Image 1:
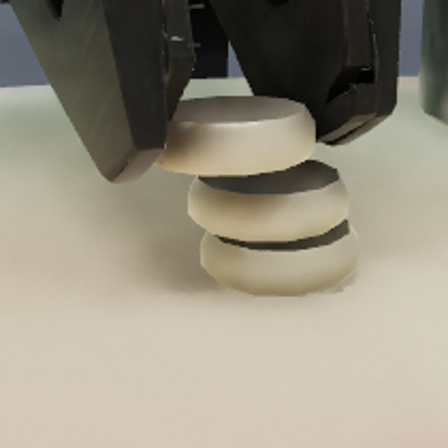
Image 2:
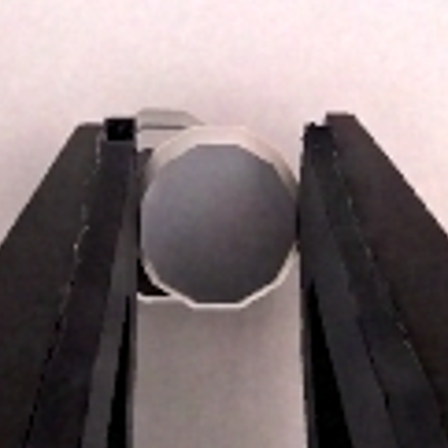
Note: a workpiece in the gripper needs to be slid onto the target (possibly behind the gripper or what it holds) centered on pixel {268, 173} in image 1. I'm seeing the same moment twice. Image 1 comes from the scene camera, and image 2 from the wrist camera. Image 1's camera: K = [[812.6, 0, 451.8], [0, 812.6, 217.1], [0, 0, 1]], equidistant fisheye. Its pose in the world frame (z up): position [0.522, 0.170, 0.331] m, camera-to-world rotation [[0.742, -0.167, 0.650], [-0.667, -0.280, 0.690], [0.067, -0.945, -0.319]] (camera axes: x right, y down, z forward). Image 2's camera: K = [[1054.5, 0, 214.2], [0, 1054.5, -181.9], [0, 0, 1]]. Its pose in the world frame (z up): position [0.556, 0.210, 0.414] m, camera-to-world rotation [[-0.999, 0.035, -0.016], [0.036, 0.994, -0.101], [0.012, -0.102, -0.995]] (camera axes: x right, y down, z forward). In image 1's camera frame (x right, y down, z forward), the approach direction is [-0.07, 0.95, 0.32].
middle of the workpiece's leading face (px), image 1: (230, 155)
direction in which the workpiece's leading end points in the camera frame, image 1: [-0.05, 0.95, 0.30]
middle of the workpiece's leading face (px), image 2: (216, 208)
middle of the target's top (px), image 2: (164, 220)
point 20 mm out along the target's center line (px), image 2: (155, 292)
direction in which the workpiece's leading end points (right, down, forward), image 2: [-0.02, 0.08, 1.00]
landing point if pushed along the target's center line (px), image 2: (216, 200)
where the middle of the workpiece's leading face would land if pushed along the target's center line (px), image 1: (230, 185)
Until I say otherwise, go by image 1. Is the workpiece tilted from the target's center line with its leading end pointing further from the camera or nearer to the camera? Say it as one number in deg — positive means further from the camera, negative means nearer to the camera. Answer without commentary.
-1
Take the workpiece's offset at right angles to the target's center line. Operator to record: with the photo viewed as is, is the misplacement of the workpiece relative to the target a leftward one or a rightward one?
Leftward
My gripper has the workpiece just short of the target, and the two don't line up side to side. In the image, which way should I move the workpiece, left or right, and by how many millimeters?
Right, 3.7 mm
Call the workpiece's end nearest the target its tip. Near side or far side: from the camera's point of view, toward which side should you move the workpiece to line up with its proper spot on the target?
Far side
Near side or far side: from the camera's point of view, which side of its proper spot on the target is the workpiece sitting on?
Near side
